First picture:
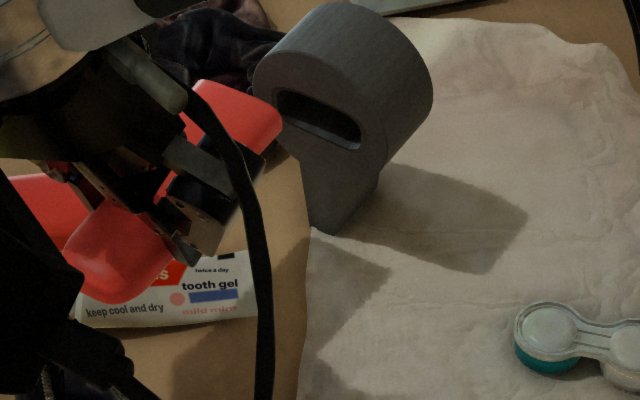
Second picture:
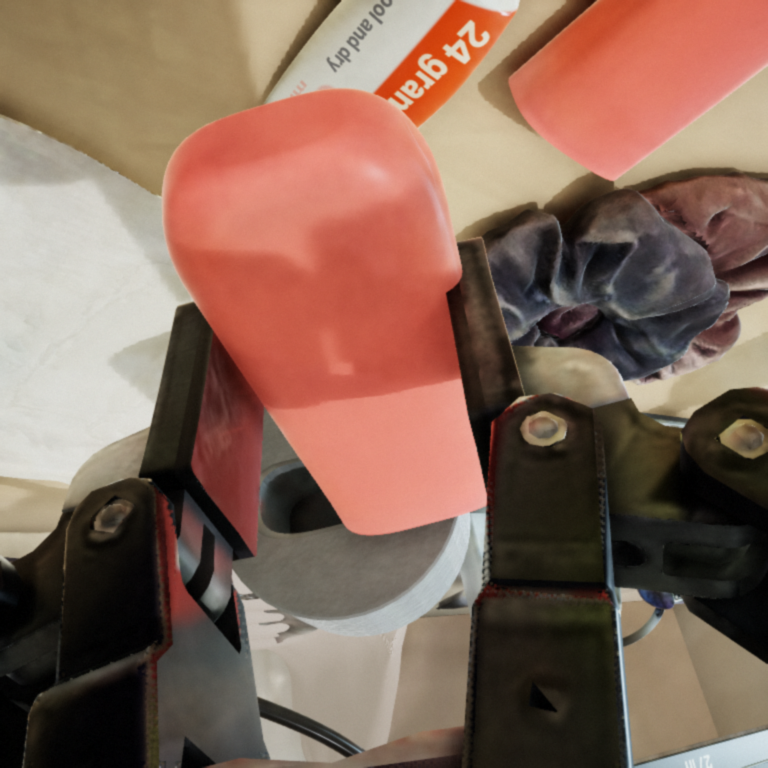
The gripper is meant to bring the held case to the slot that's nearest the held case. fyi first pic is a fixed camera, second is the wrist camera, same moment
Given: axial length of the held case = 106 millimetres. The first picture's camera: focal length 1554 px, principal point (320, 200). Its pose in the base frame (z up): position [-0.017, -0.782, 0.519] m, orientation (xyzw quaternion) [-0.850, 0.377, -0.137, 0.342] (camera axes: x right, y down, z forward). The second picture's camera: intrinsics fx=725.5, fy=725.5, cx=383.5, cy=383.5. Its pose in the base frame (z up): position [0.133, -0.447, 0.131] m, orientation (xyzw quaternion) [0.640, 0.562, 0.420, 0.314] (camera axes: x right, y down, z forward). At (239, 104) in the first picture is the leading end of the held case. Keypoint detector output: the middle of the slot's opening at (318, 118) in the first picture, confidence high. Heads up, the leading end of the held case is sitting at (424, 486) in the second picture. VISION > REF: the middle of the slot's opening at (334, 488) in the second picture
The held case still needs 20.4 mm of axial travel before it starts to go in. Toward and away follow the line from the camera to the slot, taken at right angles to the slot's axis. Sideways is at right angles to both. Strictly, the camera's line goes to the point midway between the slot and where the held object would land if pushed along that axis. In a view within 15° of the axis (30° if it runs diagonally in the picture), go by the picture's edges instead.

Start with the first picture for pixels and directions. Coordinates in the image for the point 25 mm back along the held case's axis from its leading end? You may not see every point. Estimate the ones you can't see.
(205, 144)
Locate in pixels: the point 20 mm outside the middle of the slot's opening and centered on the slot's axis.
(291, 146)
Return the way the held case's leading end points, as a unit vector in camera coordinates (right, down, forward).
[0.53, -0.69, 0.50]
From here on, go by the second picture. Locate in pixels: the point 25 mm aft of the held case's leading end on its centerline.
(403, 441)
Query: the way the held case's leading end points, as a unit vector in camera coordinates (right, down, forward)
[0.22, 0.49, 0.84]
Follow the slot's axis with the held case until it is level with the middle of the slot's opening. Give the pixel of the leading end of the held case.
(433, 509)
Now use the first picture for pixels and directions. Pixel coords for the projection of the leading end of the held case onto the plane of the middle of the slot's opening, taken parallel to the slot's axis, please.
(267, 76)
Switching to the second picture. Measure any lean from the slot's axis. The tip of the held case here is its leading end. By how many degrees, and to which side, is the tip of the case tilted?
2° to the right
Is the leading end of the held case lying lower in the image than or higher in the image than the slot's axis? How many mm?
7.1 mm lower
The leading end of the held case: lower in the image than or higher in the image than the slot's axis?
Lower
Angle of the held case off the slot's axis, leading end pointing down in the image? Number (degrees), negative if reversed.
5
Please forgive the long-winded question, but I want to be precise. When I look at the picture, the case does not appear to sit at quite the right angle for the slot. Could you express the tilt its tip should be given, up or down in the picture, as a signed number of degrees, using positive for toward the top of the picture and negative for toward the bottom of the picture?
+5°
